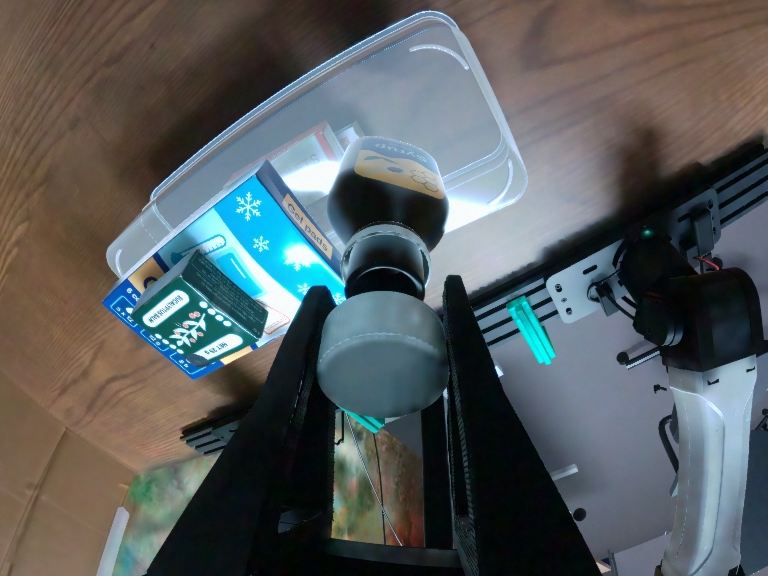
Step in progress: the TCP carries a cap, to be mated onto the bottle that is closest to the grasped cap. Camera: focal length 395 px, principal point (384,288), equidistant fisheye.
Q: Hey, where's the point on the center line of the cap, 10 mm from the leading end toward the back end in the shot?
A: (382,369)
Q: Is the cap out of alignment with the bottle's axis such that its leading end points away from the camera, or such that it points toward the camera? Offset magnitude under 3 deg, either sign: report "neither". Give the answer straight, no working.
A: neither
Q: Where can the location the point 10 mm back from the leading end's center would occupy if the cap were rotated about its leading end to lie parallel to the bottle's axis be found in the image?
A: (382,370)
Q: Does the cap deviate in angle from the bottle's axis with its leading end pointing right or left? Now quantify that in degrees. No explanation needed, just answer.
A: Left, 1 deg
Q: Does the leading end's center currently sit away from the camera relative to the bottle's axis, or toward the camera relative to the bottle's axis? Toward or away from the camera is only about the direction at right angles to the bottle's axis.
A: Toward
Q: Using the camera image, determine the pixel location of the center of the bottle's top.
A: (384,294)
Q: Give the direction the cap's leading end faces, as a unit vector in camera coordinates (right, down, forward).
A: [0.01, -0.59, 0.80]
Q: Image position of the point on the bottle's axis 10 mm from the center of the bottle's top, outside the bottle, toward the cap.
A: (383,316)
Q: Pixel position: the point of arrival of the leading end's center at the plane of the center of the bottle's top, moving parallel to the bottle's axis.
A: (385,281)
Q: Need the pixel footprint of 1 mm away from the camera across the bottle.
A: 2.6
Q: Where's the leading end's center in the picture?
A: (383,339)
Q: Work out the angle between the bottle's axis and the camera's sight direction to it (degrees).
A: 38 deg
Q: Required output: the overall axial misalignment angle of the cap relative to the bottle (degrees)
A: 1 deg
